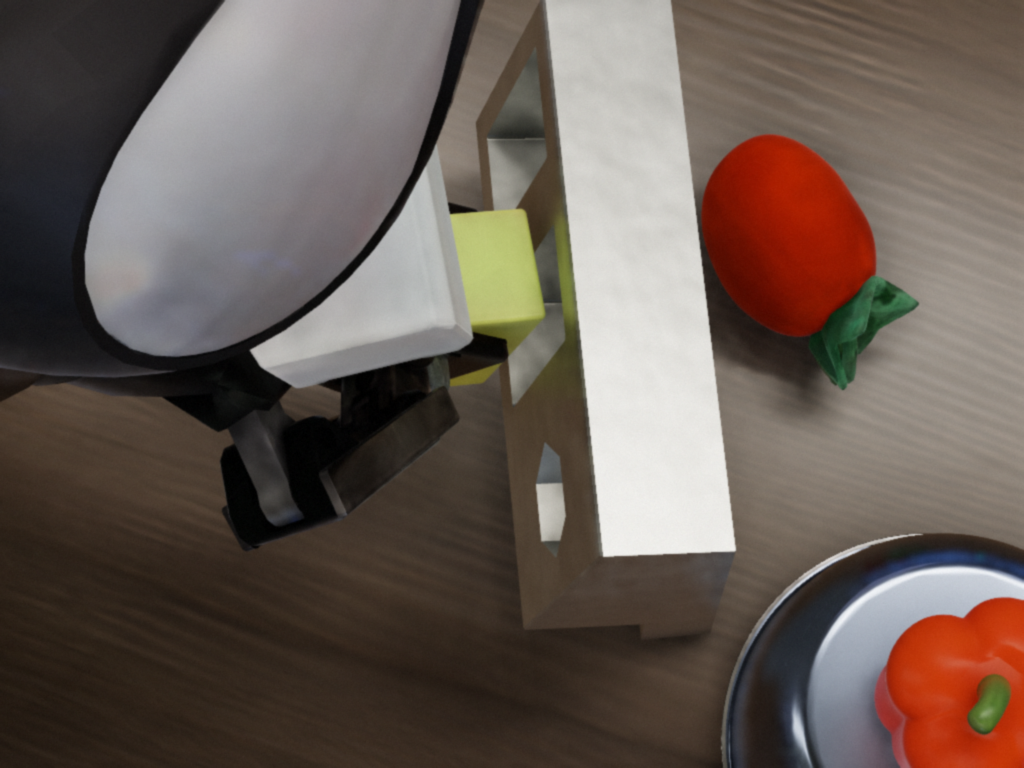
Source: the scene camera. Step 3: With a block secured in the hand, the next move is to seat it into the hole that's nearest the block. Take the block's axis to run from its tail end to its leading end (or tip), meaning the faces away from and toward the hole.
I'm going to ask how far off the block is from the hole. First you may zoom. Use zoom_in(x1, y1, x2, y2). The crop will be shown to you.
zoom_in(300, 110, 750, 560)
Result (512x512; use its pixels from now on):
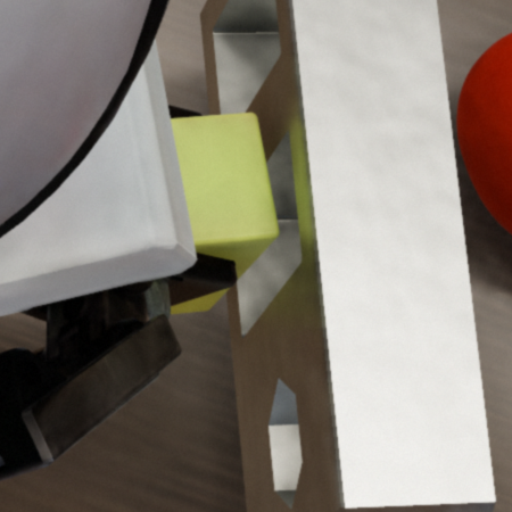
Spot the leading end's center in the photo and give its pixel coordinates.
[234, 214]
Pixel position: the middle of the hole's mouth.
[264, 238]
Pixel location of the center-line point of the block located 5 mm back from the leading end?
[213, 216]
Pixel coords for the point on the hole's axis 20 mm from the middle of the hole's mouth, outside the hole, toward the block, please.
[179, 239]
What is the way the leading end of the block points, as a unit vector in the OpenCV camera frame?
[0.95, -0.10, 0.30]
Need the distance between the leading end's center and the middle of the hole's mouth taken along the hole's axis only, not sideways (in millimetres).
5.3 mm
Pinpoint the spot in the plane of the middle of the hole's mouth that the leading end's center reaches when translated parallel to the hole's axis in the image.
[256, 214]
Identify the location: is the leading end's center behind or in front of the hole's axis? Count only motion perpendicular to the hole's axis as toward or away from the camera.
Behind
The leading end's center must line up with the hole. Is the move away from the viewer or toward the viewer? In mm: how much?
Toward, 7.7 mm
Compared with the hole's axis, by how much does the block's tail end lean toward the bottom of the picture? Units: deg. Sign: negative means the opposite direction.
4
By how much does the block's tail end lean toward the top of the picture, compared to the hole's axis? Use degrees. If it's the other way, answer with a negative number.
-4
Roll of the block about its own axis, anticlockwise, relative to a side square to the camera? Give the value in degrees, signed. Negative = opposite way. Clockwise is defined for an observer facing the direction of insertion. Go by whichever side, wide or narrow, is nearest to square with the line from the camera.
16
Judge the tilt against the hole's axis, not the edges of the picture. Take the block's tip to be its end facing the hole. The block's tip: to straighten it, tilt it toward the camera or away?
Toward, by 4°.
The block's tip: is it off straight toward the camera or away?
Away, by 4°.
